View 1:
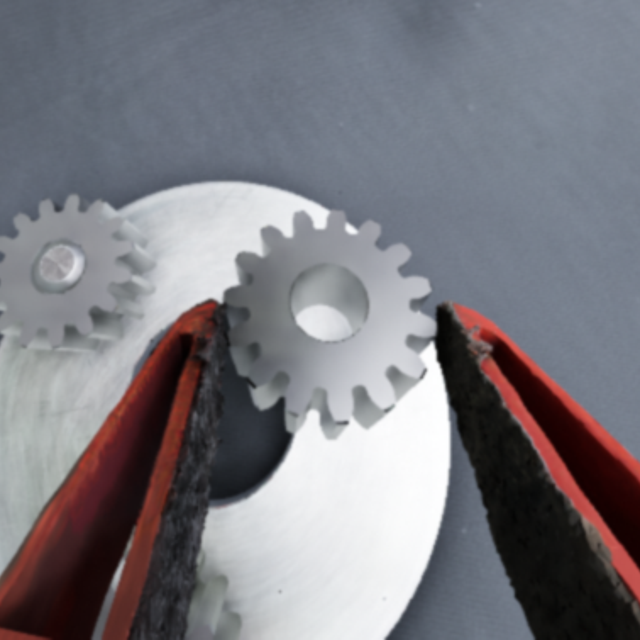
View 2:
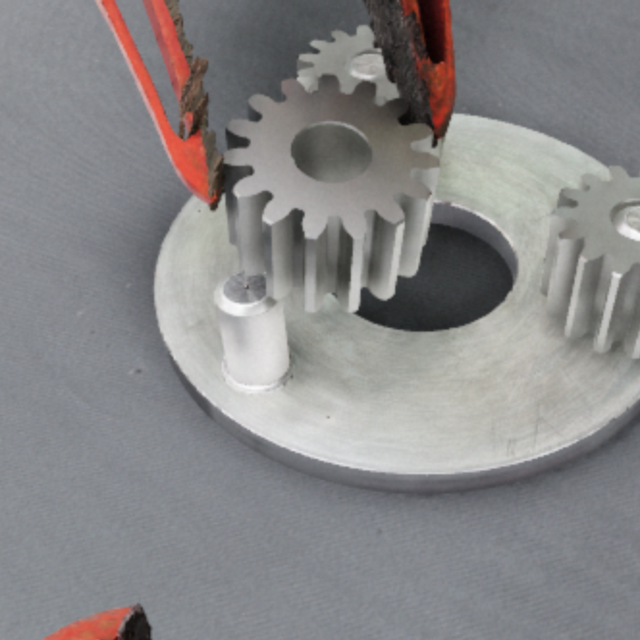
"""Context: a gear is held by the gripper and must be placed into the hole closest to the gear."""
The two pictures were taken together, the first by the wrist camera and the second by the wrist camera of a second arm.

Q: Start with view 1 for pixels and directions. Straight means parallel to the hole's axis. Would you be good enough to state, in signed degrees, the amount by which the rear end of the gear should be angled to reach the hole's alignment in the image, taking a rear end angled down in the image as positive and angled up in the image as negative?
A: +13°
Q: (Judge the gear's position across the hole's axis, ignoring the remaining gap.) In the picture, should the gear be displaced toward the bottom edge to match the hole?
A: Yes
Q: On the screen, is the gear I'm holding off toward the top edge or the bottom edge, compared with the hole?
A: top
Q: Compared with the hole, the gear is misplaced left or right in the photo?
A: Right
